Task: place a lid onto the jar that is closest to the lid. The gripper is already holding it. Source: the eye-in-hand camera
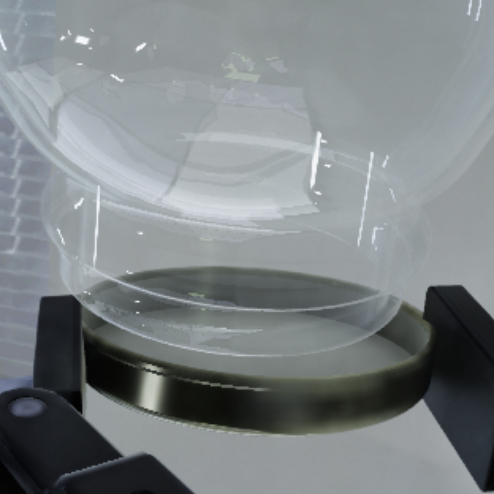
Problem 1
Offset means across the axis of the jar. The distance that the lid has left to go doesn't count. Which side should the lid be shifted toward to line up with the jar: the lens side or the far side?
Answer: the lens side
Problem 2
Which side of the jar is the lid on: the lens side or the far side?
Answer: the far side
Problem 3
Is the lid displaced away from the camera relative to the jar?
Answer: Yes
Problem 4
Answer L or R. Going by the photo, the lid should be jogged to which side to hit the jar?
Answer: L
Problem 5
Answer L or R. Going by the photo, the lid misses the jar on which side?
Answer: R
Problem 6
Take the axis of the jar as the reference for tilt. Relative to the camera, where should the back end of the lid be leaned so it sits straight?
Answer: Away from the camera
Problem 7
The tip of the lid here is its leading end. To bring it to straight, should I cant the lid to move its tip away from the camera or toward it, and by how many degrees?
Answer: Tip toward the camera, 10.5°
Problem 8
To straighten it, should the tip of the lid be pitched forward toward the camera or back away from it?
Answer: The tip should be pitched forward toward the camera.
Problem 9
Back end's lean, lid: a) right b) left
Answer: a
